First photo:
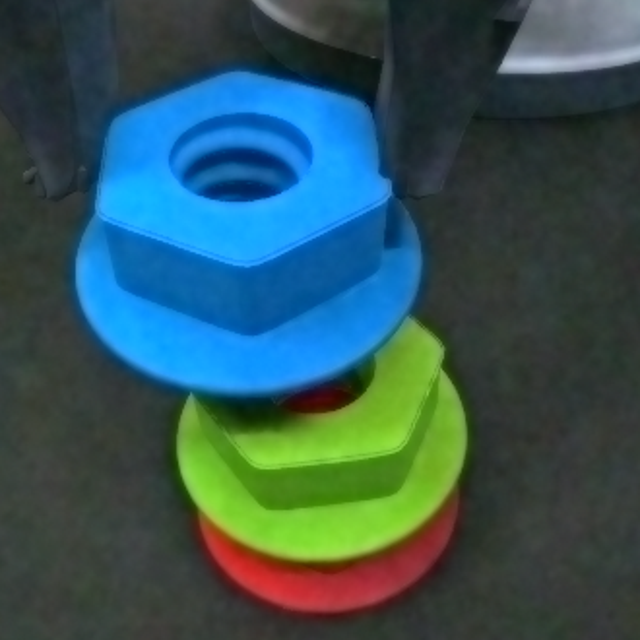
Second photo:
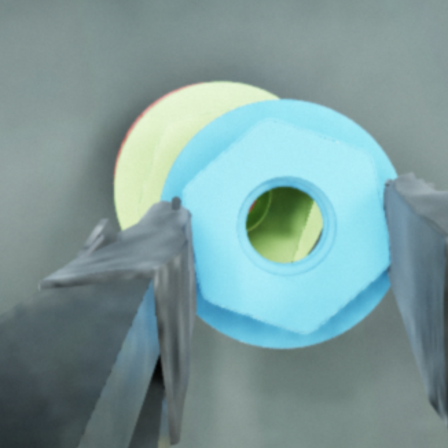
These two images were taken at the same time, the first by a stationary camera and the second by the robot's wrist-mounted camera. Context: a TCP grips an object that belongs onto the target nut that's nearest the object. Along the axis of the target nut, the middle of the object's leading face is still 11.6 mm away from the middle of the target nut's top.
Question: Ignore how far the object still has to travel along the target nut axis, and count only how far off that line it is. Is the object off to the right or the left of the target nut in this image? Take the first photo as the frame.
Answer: The left
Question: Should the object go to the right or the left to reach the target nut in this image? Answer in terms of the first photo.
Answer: The right
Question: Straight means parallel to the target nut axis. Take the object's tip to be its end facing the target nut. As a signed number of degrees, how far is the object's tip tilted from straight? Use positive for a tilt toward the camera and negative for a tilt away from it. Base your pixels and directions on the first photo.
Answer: -3.7°
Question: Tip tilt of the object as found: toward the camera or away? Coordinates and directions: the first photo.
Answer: As found, the tip is tilted 3.7° away from the camera.
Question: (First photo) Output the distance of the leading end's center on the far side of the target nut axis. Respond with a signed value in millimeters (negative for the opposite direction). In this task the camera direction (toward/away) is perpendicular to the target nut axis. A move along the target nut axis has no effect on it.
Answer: 4.9
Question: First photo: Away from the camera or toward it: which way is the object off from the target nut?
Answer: away
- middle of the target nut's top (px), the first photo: (315, 363)
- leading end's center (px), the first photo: (247, 257)
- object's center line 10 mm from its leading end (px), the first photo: (242, 180)
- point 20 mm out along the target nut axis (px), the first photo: (301, 216)
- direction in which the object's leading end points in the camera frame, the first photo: [0.04, 0.68, 0.73]
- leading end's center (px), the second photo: (281, 224)
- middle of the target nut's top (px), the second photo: (229, 194)
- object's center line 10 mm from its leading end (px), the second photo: (285, 225)
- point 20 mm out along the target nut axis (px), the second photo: (241, 201)
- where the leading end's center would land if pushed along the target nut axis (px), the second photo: (271, 218)
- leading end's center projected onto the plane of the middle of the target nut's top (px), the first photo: (260, 335)
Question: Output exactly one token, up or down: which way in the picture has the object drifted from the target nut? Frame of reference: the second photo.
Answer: down
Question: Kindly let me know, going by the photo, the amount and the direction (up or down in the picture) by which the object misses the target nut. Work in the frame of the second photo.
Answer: Down, 3.6 mm
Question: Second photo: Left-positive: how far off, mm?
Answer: -6.3 mm
